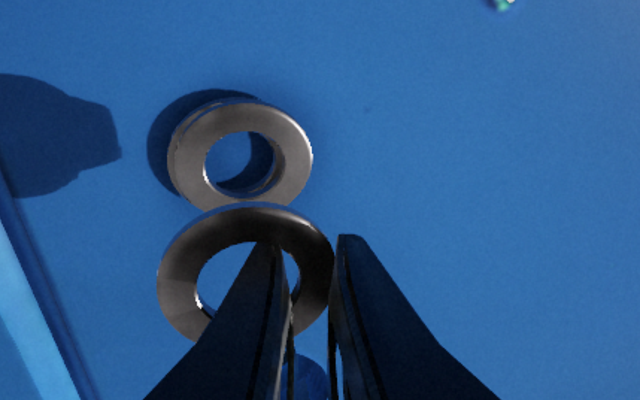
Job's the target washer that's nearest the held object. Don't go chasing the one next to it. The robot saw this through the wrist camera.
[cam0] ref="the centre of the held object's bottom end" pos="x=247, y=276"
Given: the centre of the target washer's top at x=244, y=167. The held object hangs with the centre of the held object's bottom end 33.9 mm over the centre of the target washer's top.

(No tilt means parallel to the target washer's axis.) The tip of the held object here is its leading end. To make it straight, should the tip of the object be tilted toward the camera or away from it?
The tip should be tilted 4° toward the camera.
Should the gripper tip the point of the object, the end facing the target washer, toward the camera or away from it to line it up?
Toward the camera
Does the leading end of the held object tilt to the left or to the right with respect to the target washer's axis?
Left
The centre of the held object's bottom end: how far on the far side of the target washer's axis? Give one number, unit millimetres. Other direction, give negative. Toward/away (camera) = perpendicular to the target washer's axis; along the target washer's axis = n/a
0
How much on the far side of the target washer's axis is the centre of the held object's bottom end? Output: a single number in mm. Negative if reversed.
0
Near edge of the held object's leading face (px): x=237, y=200
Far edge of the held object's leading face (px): x=256, y=341
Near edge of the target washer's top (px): x=237, y=104
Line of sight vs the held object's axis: 39°
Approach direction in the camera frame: [-0.14, -0.53, 0.84]
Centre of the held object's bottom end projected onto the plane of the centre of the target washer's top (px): x=235, y=168
